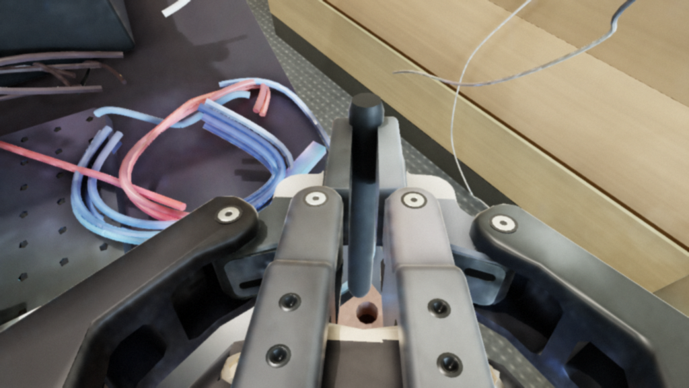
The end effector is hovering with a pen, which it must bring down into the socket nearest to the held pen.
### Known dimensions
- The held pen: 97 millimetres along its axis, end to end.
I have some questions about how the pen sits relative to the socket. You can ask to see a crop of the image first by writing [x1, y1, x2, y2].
[300, 240, 420, 360]
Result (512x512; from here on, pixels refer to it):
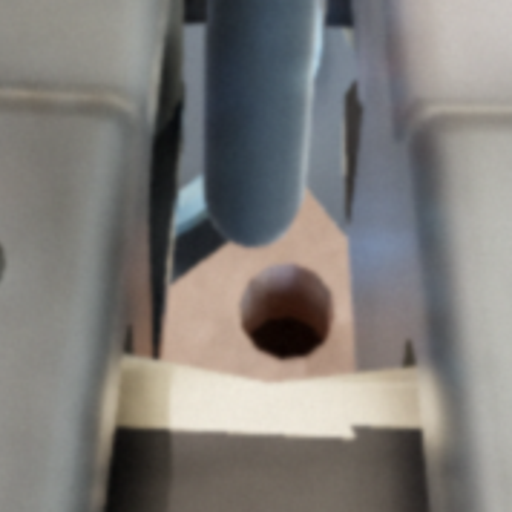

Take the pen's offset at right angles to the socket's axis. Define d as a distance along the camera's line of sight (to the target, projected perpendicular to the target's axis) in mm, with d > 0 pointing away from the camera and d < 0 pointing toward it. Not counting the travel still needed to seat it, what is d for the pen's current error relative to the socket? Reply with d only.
2.2

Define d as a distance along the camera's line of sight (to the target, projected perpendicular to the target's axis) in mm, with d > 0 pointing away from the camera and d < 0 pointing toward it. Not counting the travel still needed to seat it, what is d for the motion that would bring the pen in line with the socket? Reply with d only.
-2.2

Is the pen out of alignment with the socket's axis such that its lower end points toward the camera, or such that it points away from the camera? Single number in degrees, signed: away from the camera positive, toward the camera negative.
-16
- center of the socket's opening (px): (287, 310)
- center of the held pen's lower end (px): (252, 212)
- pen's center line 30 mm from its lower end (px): (259, 34)
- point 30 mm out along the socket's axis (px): (290, 234)
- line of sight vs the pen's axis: 34°
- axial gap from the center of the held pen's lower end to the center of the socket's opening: 30.2 mm
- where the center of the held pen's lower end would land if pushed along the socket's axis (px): (253, 291)
